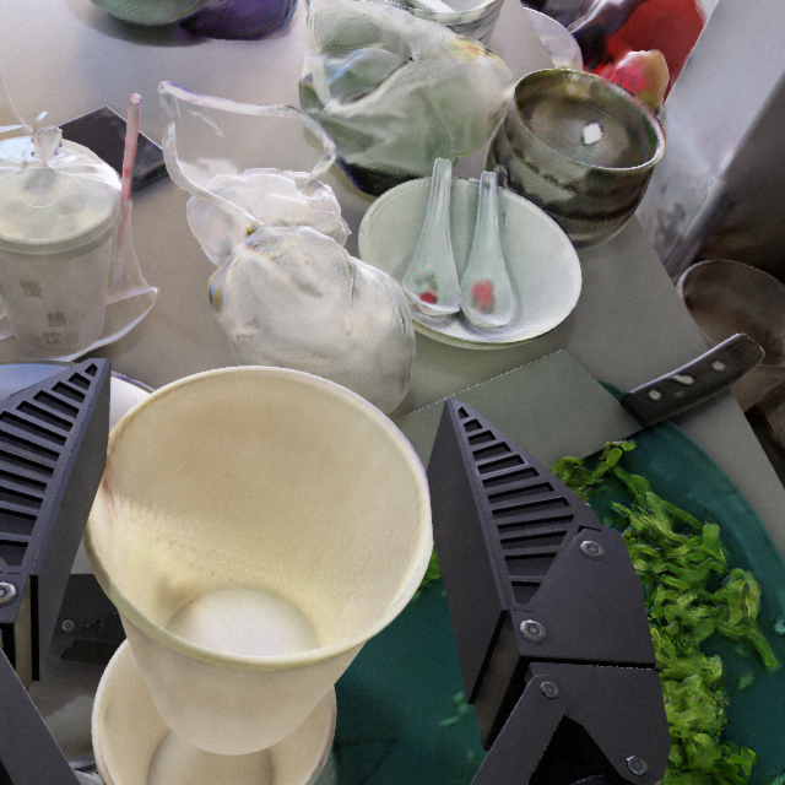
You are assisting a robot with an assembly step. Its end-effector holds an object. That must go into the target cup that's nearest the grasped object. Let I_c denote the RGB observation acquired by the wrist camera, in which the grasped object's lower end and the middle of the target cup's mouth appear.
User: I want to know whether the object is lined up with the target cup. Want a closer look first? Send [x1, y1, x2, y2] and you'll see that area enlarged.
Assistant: [0, 295, 490, 785]
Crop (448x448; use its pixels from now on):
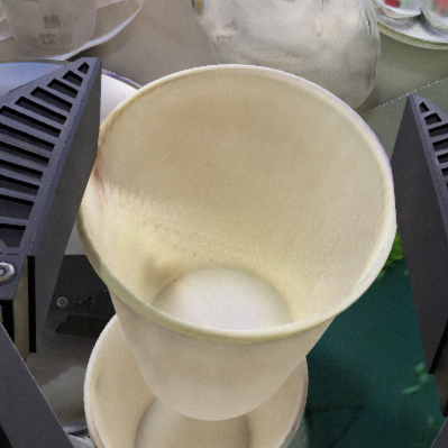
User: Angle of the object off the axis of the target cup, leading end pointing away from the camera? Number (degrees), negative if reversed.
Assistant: -3
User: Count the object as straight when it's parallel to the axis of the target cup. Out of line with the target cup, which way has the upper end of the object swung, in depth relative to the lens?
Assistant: Away from the lens
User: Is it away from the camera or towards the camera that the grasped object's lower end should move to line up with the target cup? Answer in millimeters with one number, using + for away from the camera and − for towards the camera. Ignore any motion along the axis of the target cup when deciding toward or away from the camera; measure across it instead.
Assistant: -4.3
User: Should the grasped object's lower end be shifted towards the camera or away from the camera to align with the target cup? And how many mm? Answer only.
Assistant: Towards, 4.3 mm
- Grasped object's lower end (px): (216, 342)
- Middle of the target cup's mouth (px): (199, 377)
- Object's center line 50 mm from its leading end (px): (227, 275)
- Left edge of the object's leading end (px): (138, 334)
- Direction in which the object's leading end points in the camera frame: [-0.20, 0.63, 0.75]
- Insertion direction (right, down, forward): [-0.20, 0.59, 0.78]
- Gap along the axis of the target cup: 26.1 mm
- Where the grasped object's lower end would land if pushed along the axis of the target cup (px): (212, 366)
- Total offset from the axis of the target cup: 6.0 mm
